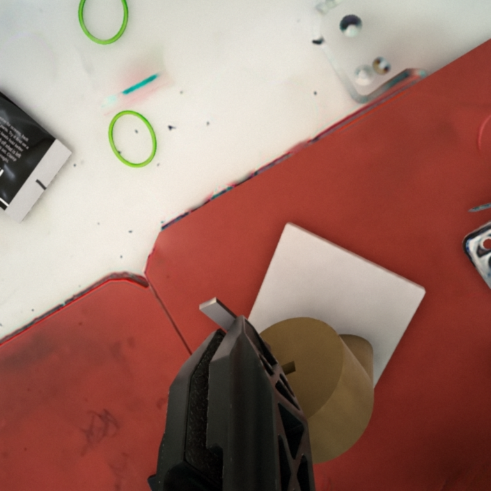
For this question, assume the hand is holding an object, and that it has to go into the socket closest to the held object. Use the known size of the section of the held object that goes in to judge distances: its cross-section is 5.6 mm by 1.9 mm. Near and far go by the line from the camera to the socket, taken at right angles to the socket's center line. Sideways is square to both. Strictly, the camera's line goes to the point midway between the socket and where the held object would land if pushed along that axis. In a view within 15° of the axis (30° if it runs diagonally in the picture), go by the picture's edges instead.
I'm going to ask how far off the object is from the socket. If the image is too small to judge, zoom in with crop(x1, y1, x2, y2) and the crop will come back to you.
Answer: crop(200, 280, 320, 400)
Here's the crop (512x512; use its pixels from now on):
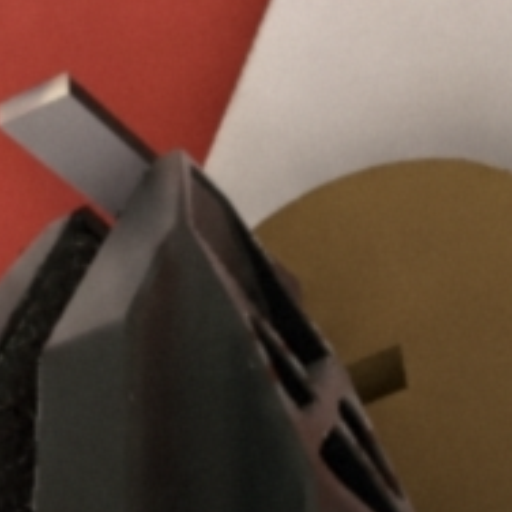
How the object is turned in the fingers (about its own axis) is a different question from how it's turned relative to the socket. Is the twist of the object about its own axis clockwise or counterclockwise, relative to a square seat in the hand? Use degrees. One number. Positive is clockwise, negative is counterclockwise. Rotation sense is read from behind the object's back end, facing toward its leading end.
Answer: 2
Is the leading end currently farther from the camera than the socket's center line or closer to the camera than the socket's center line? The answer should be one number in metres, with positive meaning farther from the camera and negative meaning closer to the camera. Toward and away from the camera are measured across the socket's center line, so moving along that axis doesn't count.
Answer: 0.000
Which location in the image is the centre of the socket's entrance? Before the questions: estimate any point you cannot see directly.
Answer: (359, 383)
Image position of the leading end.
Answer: (276, 302)
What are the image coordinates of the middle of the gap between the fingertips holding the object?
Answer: (150, 189)
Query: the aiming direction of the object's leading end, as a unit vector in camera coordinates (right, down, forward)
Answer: [0.56, 0.58, 0.59]
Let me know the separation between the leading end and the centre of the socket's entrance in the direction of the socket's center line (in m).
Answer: 0.014
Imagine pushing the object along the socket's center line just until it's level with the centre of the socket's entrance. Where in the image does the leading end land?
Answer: (357, 389)
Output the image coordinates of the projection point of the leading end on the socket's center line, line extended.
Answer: (278, 296)
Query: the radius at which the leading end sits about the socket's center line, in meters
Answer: 0.001
